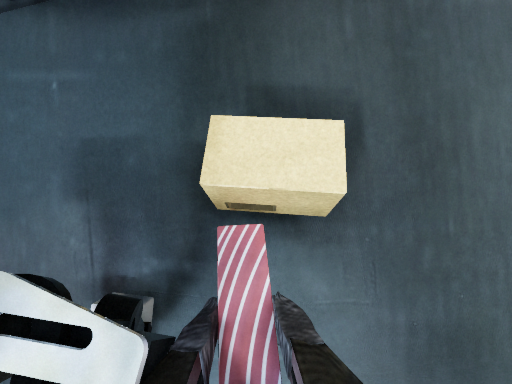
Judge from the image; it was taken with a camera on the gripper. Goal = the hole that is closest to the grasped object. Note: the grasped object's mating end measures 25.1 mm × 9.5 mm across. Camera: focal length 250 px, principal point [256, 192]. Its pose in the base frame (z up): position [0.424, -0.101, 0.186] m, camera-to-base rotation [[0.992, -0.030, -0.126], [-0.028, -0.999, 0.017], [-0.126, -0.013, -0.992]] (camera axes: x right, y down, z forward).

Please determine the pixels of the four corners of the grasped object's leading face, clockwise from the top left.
[217, 225], [263, 222], [262, 230], [218, 233]
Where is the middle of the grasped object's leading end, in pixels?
[240, 228]
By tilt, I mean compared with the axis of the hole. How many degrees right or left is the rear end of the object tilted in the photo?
9° right.
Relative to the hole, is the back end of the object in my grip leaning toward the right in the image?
Yes
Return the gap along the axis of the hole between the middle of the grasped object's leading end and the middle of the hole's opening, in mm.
13.2
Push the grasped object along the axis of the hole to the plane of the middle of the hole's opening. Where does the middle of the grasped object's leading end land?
[242, 205]
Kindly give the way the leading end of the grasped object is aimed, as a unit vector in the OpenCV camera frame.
[-0.09, -0.81, 0.57]
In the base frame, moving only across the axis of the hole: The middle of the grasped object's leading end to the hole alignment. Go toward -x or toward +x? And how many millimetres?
4.4 mm +x
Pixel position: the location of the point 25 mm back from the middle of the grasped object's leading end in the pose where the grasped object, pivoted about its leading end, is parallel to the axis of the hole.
[235, 274]
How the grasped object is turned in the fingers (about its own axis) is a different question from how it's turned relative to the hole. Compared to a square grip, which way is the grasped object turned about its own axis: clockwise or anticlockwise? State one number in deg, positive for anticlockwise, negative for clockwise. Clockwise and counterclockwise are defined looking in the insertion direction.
-3
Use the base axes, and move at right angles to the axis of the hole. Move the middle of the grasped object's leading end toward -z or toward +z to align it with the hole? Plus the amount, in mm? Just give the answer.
1.8 mm -z
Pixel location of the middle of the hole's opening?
[250, 206]
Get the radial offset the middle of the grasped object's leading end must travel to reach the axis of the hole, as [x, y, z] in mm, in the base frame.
[4.4, -0.9, -1.8]
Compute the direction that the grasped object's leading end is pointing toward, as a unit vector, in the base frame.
[-0.14, 0.82, -0.55]
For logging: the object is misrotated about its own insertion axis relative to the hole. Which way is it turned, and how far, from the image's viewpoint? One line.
clockwise 4 degrees
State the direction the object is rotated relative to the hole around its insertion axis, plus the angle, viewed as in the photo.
clockwise, 4°
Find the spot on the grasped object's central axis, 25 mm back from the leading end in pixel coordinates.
[243, 272]
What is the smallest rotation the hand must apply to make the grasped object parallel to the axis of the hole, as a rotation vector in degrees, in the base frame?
[14, -5, -11]
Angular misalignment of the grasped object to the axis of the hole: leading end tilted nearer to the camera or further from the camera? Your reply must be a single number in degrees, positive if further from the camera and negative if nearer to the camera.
16
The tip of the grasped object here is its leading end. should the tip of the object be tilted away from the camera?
no
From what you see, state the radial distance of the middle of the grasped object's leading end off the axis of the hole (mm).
4.8
